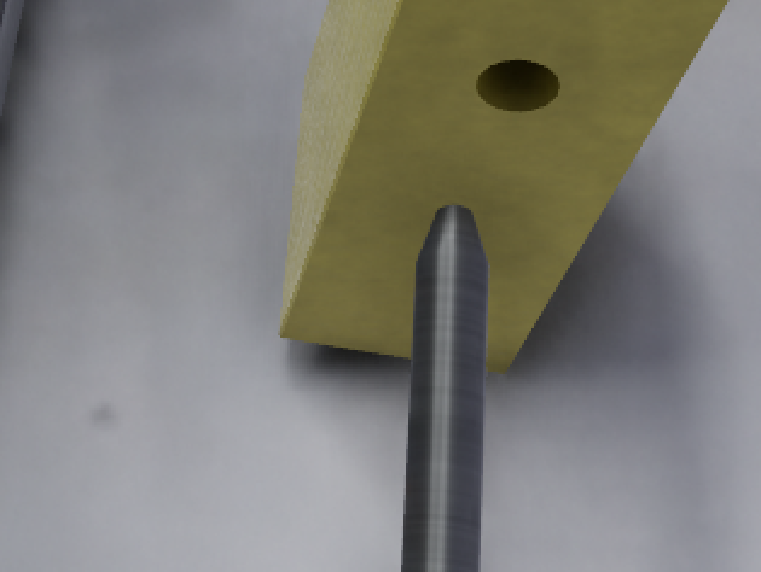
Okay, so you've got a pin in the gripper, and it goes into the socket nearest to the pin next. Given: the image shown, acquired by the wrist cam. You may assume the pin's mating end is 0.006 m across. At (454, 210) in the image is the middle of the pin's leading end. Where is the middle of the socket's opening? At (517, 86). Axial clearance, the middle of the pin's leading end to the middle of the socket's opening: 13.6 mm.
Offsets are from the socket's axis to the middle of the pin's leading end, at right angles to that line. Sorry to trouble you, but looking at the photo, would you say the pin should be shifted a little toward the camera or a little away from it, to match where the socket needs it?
away
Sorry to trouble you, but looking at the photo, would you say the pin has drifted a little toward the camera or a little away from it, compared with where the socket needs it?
toward
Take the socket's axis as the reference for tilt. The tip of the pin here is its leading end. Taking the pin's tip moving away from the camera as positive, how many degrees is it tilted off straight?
-9°
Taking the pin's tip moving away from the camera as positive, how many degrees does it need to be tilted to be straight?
9°
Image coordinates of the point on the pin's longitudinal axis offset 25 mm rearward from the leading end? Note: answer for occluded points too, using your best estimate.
(443, 502)
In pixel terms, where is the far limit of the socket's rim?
(516, 111)
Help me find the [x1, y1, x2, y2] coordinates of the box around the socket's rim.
[475, 60, 559, 111]
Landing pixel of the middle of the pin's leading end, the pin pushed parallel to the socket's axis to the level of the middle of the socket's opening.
(460, 80)
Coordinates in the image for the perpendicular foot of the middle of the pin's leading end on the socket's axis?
(515, 216)
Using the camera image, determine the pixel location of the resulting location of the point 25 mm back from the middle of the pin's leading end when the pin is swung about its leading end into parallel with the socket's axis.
(442, 484)
